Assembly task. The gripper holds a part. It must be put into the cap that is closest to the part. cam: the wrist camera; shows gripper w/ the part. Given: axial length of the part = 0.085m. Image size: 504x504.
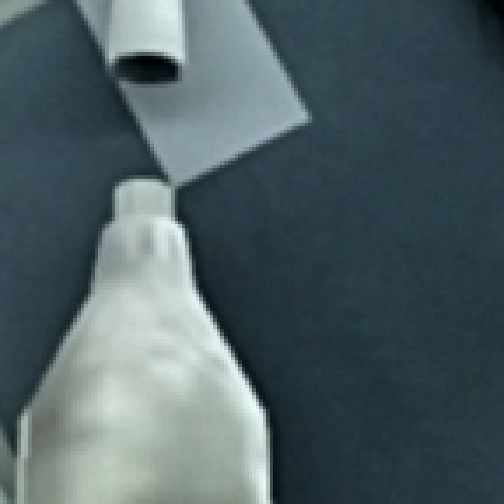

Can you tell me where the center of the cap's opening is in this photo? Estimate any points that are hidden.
[146, 70]
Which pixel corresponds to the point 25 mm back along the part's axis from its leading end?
[143, 311]
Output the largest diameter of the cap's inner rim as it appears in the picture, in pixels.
67
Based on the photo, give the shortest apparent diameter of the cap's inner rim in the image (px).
29
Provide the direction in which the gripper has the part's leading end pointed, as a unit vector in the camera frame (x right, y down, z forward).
[0.03, -0.90, 0.43]
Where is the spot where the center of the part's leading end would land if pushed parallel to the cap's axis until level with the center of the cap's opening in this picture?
[145, 70]
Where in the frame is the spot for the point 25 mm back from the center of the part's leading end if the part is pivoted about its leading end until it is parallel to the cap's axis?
[142, 317]
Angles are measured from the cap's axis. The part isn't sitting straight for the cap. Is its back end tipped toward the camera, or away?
Toward
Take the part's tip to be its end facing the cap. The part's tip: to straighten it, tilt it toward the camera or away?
Toward, by 8°.
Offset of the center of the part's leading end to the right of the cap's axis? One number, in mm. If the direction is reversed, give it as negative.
-0.2
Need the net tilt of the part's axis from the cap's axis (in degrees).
8
